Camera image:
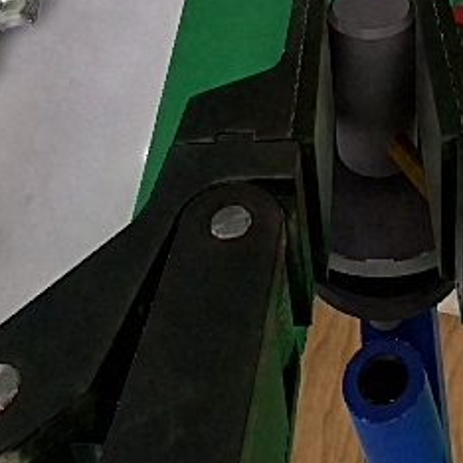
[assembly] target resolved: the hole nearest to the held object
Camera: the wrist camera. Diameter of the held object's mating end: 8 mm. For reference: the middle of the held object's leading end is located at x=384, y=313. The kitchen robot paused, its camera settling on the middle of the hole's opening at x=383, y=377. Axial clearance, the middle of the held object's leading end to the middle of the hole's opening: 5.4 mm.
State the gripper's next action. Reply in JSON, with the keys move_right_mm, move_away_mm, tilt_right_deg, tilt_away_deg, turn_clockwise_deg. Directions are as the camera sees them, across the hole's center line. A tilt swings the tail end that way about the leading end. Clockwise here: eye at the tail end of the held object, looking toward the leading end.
{"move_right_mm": -4.5, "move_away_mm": -8.6, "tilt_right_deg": -9, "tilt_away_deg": 10, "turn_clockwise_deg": 0}
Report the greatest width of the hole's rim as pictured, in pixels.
46 px
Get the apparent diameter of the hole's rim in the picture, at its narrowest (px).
41 px
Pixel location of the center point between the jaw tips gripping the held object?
x=372, y=37
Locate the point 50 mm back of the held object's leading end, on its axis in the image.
x=376, y=140
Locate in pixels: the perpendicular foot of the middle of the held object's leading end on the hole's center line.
x=376, y=359
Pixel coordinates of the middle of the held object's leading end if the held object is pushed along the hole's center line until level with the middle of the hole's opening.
x=390, y=330
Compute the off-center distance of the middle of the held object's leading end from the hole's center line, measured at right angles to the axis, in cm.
0.97 cm
